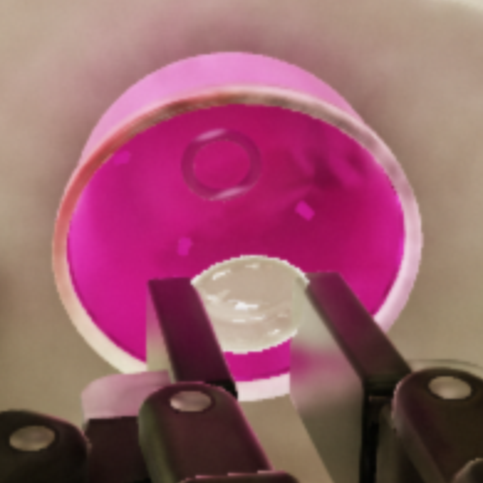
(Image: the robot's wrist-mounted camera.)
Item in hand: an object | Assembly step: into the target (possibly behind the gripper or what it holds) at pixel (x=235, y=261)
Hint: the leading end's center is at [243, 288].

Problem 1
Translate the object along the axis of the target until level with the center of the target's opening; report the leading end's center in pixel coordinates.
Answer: [239, 259]

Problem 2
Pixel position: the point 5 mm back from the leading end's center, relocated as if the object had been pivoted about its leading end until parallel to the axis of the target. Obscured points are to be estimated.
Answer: [246, 307]

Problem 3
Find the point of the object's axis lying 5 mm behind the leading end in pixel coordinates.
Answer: [248, 315]

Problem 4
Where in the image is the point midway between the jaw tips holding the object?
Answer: [242, 335]

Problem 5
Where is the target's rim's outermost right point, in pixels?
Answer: [409, 236]

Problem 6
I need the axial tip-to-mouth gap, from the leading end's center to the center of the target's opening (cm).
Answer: 0.81 cm

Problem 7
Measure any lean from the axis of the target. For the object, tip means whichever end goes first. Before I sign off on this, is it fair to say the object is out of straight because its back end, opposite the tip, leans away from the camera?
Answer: Yes

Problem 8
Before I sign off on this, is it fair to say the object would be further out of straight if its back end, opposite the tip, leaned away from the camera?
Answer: Yes
